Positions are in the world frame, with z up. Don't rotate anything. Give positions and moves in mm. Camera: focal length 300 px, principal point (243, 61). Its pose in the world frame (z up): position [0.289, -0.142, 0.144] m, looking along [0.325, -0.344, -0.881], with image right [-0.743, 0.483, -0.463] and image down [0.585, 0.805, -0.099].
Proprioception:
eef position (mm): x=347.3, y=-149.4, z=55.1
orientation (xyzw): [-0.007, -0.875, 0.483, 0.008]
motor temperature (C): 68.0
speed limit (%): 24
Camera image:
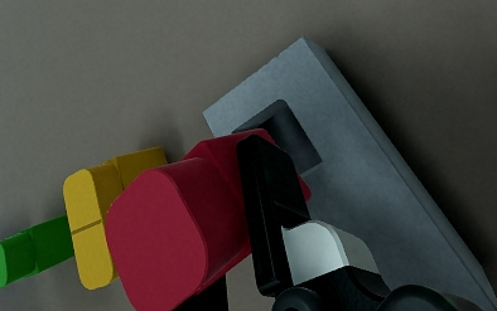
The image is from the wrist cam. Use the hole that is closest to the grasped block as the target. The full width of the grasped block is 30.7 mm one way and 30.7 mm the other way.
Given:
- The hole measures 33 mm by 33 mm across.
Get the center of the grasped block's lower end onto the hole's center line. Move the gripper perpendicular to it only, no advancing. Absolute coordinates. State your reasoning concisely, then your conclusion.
Now at x=347.3, y=-149.4, z=55.1
Move by x=-3.7, y=-9.3, z=0.0
x: 347.3 - 3.7 = 343.6
y: -149.4 - 9.3 = -158.7
z: 55.1 + 0.0 = 55.1
=> x=343.6, y=-158.7, z=55.1

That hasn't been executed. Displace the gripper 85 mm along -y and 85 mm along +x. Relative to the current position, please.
x=85.0, y=-85.0, z=0.0
